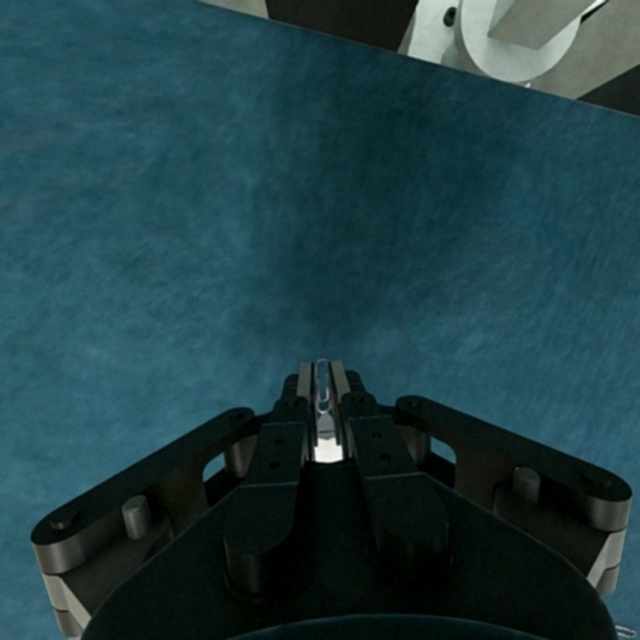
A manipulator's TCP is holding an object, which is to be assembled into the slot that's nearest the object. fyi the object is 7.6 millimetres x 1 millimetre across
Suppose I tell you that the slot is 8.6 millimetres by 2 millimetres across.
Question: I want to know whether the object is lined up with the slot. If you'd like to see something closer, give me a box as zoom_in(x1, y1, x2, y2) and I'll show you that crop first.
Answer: zoom_in(270, 350, 410, 490)
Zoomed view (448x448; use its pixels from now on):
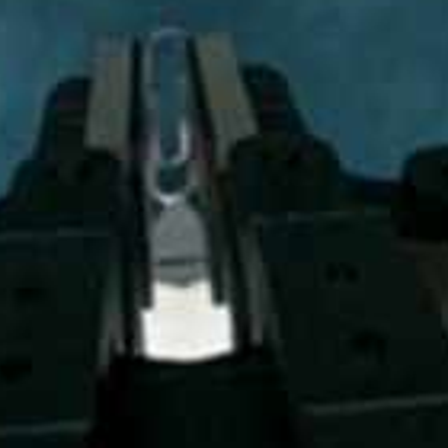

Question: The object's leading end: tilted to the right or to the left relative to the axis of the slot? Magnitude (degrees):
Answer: 0.8° left

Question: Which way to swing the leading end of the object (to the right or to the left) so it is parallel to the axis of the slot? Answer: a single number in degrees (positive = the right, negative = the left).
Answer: 0.8

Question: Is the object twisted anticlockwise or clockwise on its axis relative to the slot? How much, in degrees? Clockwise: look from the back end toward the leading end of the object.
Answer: Hard to tell from this view: somewhere between 2.0° clockwise and 27.0° anticlockwise. I'd look again from closer, or from another side.

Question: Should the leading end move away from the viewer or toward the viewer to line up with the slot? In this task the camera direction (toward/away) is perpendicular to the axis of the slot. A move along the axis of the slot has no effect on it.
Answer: away

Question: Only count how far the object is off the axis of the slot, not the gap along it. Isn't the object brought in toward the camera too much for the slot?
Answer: Yes

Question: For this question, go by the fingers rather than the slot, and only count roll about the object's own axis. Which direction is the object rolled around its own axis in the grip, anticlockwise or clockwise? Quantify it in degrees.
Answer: Hard to tell from this view: somewhere between 6.0° anticlockwise and 36.0° anticlockwise. A closer look or another angle would help.

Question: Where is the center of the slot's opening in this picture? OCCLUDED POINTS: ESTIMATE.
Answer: [181, 261]

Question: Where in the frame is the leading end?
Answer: [174, 202]

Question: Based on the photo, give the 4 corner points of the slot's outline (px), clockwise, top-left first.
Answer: [155, 260], [206, 255], [207, 262], [156, 266]

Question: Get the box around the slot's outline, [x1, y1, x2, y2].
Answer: [155, 255, 207, 266]

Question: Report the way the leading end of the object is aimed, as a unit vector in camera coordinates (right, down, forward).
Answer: [0.06, 0.97, 0.24]

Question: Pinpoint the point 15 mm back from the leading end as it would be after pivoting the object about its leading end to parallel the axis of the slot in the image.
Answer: [167, 114]

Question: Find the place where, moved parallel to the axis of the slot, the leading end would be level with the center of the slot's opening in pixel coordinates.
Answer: [181, 285]
